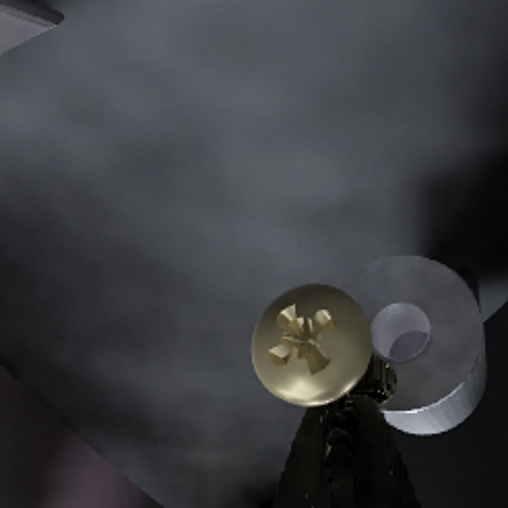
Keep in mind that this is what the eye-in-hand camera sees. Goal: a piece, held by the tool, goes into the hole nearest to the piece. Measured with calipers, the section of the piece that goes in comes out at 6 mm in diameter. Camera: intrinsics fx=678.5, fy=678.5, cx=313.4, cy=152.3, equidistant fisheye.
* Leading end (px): (374, 383)
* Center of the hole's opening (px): (400, 331)
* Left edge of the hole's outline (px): (370, 333)
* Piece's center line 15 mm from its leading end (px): (340, 363)
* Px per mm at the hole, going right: 7.4
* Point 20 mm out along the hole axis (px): (375, 289)
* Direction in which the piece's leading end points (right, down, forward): [0.33, 0.45, 0.83]
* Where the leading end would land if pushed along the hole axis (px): (377, 385)
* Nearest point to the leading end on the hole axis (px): (398, 327)

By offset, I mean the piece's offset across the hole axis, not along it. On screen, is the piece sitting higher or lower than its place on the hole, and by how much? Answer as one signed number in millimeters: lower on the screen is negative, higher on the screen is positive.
-7.2 mm

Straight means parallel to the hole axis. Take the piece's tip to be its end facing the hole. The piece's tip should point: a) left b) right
a

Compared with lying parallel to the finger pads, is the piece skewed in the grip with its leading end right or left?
Right
